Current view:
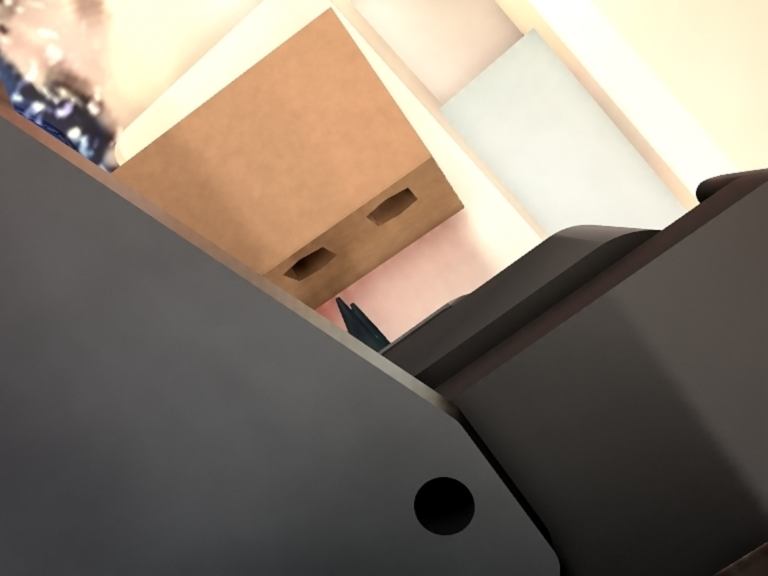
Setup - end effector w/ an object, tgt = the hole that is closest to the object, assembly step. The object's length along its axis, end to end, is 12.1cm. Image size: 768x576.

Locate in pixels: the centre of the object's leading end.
[344, 300]

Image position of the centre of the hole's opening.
[310, 264]

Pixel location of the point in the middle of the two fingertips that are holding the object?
[447, 461]

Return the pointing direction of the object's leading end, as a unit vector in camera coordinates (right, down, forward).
[-0.53, -0.82, 0.24]

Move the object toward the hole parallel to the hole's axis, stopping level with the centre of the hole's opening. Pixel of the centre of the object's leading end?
[317, 255]

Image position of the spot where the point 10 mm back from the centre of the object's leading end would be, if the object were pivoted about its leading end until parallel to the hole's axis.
[367, 339]

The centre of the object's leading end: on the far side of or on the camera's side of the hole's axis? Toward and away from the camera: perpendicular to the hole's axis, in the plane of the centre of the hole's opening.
camera's side

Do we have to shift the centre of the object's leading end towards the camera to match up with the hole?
no

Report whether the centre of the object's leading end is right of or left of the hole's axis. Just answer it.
right

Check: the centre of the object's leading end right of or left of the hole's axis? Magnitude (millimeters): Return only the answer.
2.3 mm right
